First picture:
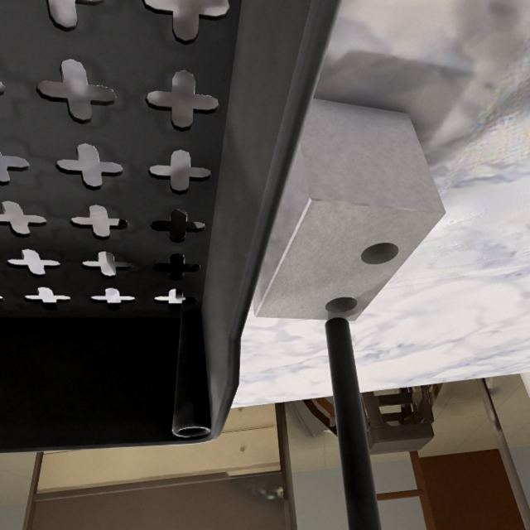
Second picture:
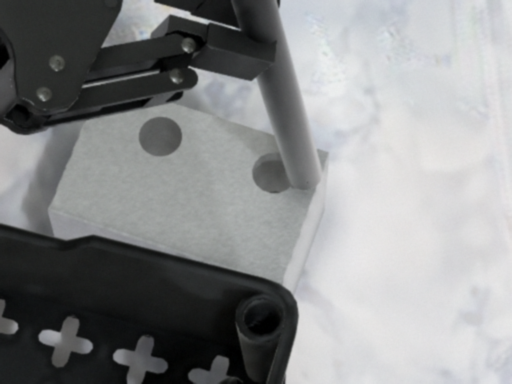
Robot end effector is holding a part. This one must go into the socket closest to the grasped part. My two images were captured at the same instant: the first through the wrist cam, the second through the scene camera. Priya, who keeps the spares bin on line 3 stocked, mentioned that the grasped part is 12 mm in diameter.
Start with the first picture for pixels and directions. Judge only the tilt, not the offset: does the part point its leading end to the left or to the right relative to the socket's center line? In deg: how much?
right, 2°
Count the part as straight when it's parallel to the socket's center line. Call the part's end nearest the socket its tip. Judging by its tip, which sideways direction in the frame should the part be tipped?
Left
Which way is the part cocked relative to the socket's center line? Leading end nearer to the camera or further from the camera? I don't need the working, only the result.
further
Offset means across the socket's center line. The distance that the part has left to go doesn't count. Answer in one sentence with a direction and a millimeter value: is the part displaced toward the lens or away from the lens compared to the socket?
It is displaced 10.5 mm away from the lens.
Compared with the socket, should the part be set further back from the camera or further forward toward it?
Further forward
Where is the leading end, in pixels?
(336, 323)
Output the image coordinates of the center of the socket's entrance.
(341, 305)
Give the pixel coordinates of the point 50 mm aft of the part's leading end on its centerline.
(350, 421)
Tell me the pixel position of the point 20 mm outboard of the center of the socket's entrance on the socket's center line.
(348, 343)
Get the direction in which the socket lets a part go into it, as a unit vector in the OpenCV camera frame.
[-0.08, -0.83, 0.55]
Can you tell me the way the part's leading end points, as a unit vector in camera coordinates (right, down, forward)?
[-0.02, -0.76, 0.65]
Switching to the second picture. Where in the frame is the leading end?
(305, 174)
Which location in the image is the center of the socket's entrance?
(274, 172)
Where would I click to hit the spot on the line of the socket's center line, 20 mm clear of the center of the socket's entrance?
(274, 150)
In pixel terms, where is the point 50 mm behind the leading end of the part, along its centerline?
(290, 123)
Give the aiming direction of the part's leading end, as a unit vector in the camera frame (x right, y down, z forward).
[0.12, 0.33, 0.94]
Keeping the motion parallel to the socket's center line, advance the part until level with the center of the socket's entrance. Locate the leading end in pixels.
(305, 179)
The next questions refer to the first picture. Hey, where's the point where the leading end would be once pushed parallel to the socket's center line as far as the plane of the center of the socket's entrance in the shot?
(335, 316)
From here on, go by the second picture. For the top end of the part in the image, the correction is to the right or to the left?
right
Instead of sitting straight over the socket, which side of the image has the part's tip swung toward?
Right
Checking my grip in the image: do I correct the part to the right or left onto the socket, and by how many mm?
Left, 11.0 mm
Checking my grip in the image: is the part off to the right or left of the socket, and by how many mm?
Right, 11.0 mm
